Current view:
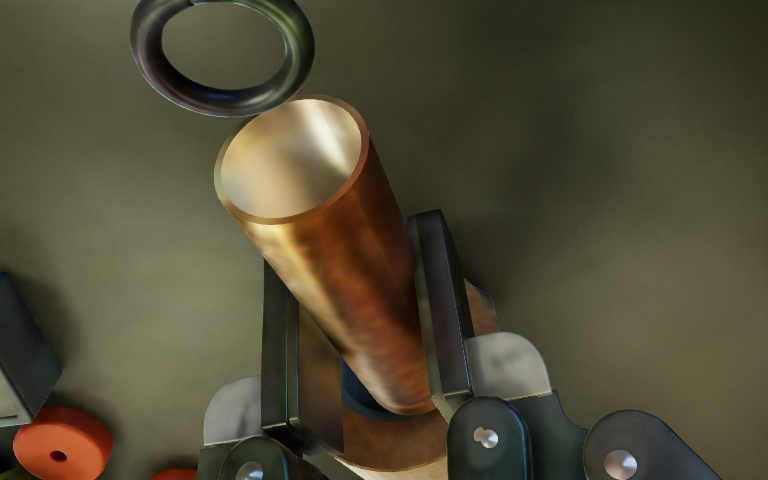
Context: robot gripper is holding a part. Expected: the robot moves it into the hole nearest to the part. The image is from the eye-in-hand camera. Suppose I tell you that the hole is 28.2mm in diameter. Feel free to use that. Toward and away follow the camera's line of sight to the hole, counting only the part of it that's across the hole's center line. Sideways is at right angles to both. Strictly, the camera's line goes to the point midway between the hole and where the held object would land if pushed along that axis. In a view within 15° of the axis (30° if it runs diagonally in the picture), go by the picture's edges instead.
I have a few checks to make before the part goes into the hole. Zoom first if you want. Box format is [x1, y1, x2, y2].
[210, 80, 610, 480]
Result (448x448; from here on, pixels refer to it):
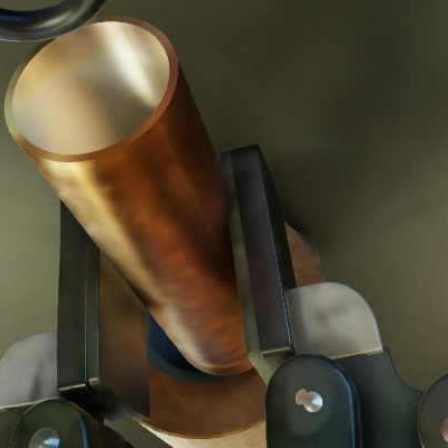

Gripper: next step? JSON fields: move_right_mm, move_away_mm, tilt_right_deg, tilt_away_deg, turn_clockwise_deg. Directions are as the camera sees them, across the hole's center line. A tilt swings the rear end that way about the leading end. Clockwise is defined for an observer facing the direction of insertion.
{"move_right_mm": -2.9, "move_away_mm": 7.3, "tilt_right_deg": 0, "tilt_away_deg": -4, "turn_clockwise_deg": 0}
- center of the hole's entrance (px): (202, 309)
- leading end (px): (226, 322)
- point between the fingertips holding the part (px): (173, 187)
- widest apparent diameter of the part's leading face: 107 px
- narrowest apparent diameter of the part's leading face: 99 px
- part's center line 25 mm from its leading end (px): (198, 274)
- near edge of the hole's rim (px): (233, 362)
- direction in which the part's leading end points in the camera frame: [0.24, 0.51, 0.82]
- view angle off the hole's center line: 22 deg
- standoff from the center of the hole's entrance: 5 mm
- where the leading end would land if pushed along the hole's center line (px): (230, 329)
